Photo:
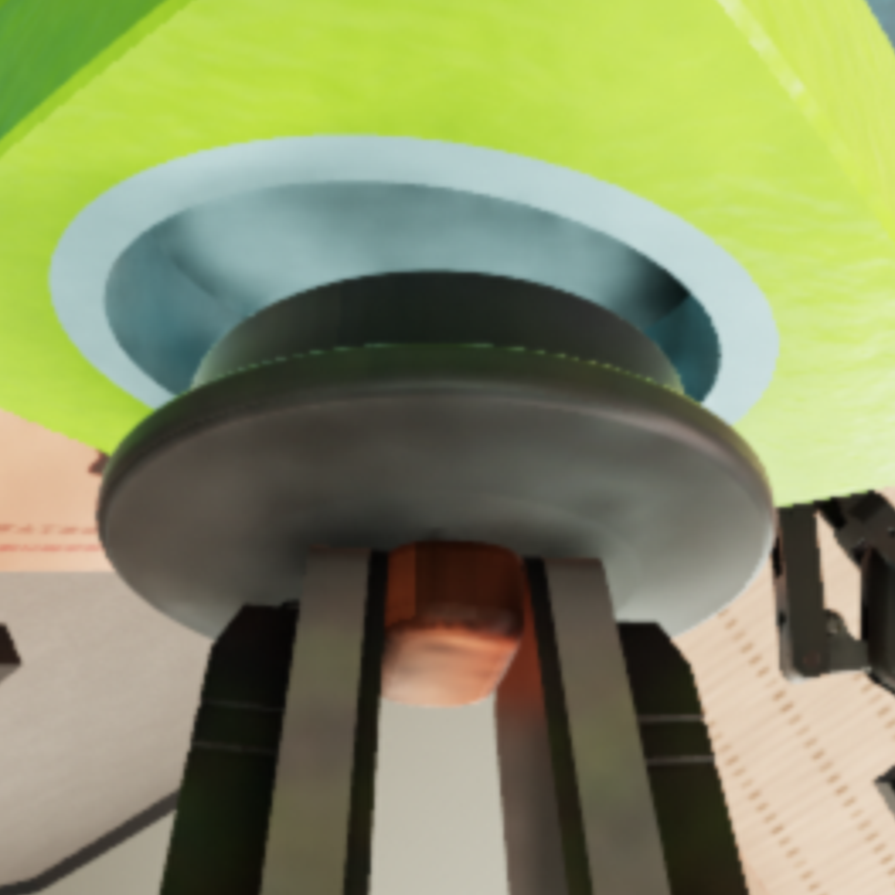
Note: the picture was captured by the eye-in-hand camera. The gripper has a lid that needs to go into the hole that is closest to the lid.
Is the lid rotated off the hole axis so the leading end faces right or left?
left
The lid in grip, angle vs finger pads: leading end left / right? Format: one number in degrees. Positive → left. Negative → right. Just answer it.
1
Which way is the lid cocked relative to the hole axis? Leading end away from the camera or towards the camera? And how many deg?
away, 10°
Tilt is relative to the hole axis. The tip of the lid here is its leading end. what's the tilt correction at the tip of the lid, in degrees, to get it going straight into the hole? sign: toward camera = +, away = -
+10°
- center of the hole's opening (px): [408, 363]
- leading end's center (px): [437, 430]
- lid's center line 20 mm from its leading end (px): [434, 619]
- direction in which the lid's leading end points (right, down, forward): [0.01, -0.82, 0.58]
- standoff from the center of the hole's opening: 7.0 mm
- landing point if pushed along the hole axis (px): [443, 366]
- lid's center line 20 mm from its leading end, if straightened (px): [417, 629]
